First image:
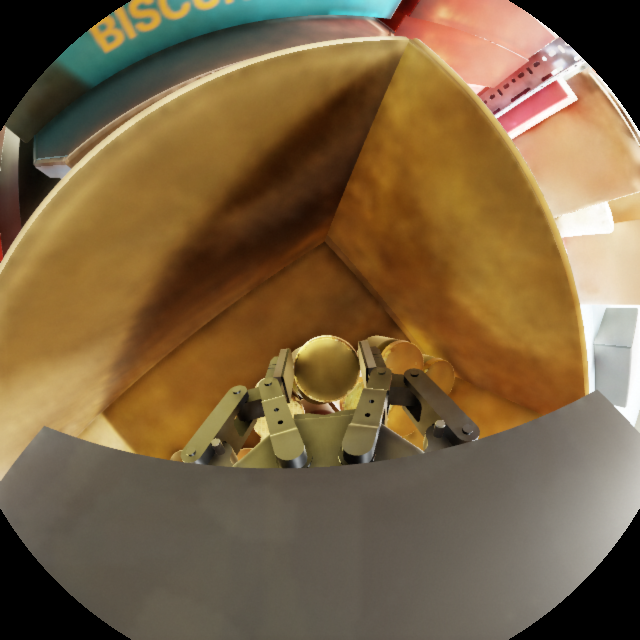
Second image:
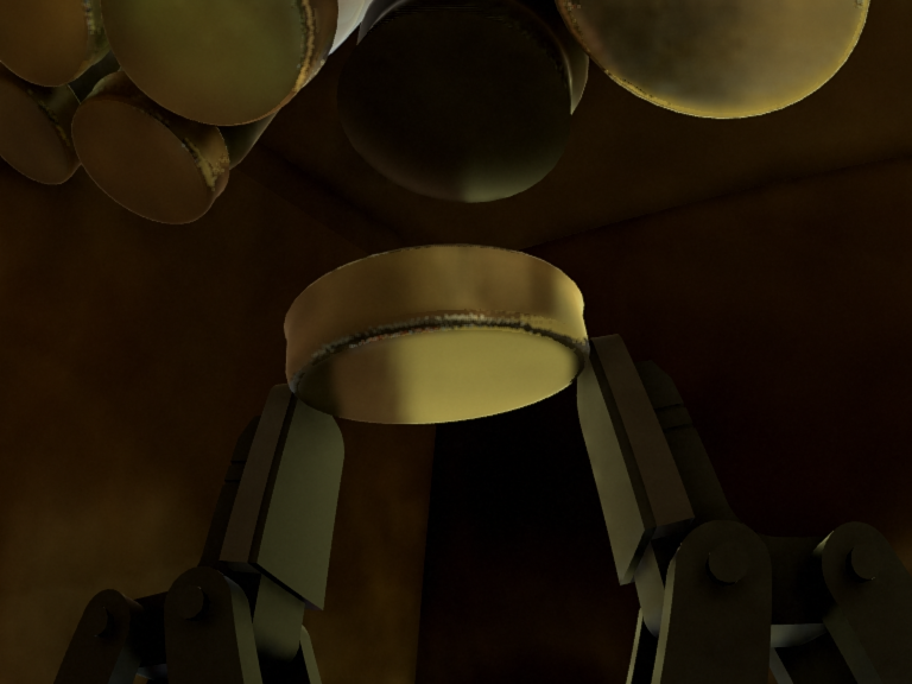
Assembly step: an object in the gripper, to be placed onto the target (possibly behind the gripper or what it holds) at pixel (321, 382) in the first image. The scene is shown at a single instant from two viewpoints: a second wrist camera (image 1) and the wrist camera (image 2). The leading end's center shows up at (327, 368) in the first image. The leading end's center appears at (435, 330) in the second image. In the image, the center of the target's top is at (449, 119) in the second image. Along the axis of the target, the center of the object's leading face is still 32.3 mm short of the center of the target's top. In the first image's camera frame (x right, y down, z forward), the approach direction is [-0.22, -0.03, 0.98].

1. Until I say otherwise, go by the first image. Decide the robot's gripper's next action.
Tilt the object's back end 15.9 degrees to the right and 4.1 degrees toward the bottom of the picture, pivoting on its leading end. Shift the object 2.6 mm to the right and 20.3 mm toward the bottom of the picture. Then push it straight on.
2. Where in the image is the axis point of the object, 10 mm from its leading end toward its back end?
(326, 370)
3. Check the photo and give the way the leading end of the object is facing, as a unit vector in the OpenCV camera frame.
[0.06, 0.05, 1.00]
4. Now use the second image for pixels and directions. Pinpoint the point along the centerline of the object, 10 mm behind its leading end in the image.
(440, 385)
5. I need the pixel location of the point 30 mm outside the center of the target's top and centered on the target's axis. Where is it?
(408, 243)
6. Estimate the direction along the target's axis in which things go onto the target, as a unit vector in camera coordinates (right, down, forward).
[0.18, -0.88, 0.45]
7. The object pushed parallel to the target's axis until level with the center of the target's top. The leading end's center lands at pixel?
(466, 198)
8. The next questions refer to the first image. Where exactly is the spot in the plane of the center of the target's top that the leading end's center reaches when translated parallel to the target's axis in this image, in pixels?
(318, 360)
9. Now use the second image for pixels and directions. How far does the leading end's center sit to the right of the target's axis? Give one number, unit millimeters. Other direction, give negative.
7.3
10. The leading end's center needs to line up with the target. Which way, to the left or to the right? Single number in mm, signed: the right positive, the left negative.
-7.3
